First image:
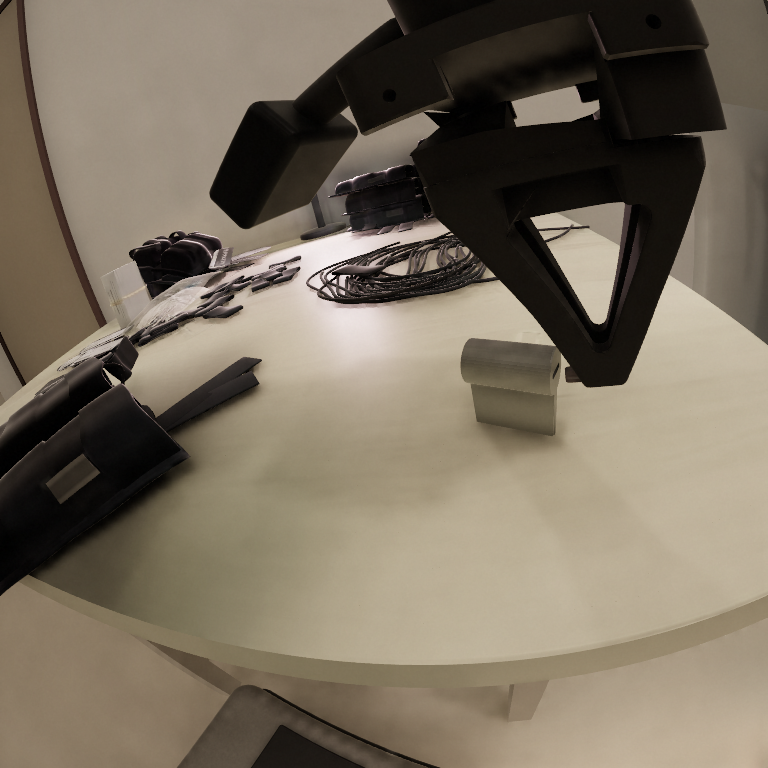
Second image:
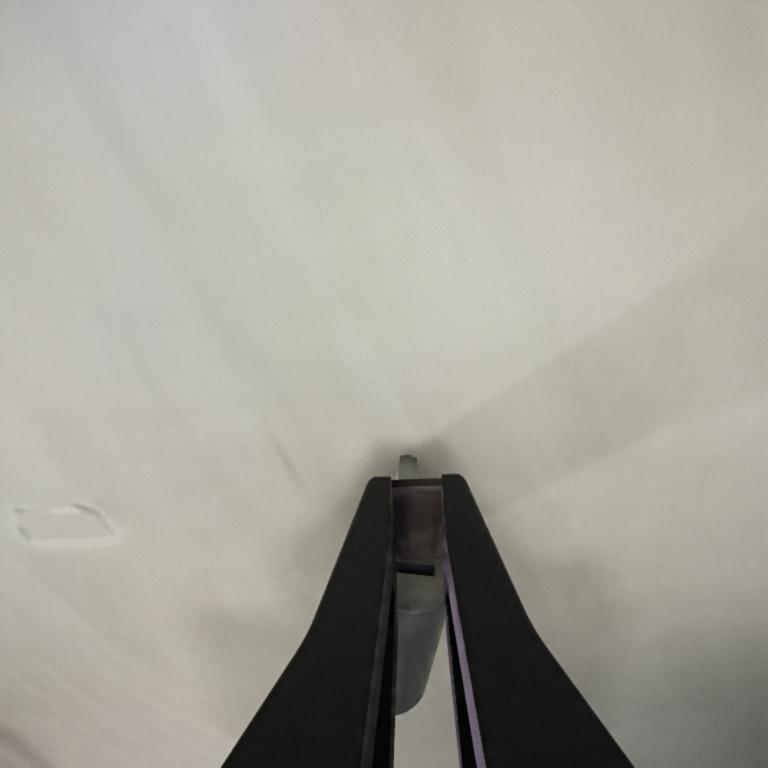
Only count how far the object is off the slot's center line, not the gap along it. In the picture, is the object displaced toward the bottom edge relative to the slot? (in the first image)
Yes
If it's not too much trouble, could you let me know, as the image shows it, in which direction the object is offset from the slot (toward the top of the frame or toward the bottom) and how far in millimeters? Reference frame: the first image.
Toward the bottom of the frame, 0.8 mm
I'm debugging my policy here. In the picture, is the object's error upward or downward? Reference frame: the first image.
Downward
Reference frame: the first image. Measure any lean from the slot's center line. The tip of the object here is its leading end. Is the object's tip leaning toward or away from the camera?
It's leaning toward the camera.
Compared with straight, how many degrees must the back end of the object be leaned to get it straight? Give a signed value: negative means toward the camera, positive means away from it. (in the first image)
-5.5°
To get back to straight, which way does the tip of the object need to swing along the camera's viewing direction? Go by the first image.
Away from the camera
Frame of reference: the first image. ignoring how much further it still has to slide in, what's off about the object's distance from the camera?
it's too close
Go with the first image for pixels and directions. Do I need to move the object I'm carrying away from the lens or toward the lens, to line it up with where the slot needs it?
I need to move it away from the lens.
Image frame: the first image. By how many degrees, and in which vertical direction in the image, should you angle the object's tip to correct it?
12.0° up
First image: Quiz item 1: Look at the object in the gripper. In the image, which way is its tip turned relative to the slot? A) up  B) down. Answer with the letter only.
B
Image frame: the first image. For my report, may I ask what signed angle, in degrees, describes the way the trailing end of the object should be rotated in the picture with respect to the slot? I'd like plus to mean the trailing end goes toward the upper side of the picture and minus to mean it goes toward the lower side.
-12.0°
